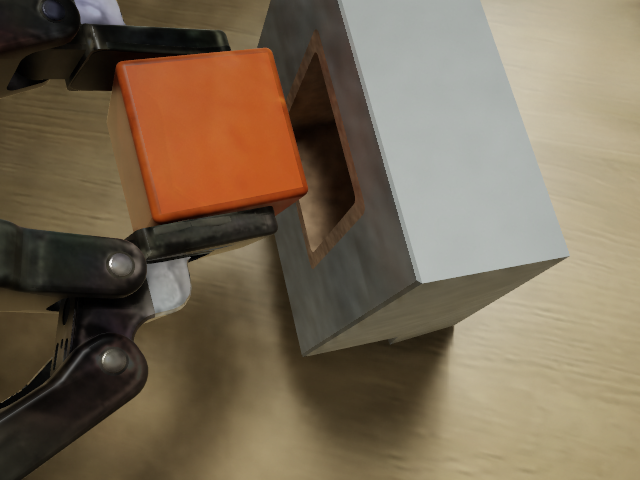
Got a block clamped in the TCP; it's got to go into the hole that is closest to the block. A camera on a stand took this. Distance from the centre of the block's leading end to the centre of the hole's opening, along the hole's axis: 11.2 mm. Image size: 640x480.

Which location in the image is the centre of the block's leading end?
(270, 142)
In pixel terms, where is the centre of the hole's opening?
(313, 159)
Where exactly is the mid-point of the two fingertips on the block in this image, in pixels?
(240, 144)
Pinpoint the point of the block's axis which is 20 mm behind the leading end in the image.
(200, 153)
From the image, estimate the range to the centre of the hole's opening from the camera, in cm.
17.9 cm
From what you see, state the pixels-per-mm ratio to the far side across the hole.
1.2
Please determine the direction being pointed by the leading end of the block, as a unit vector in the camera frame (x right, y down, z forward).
[0.90, -0.20, 0.39]
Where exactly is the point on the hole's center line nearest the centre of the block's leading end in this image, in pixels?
(275, 163)
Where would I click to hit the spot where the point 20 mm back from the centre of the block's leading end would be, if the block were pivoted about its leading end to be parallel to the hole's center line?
(198, 149)
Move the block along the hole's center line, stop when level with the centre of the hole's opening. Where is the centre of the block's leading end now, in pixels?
(308, 139)
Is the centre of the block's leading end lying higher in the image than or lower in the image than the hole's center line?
Higher
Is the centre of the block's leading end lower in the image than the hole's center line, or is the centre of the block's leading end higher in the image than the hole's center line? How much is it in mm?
6 mm higher
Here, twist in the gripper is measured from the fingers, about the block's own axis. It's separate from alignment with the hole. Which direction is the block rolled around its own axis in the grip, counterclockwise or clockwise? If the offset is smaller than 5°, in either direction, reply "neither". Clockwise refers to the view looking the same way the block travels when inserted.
neither
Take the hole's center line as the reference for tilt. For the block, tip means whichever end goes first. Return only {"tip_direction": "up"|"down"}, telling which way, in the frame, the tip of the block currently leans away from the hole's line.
{"tip_direction": "up"}
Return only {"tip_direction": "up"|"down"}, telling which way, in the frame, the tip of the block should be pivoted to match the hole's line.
{"tip_direction": "down"}
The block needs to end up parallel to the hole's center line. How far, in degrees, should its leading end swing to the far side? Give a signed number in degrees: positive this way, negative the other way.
-5
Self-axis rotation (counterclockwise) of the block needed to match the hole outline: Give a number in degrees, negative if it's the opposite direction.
10
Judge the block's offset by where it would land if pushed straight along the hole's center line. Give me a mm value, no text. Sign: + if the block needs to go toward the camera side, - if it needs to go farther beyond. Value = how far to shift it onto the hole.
3
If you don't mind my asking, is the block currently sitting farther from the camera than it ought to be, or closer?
farther
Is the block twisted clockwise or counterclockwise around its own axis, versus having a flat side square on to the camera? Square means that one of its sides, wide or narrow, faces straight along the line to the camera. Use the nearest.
Counterclockwise
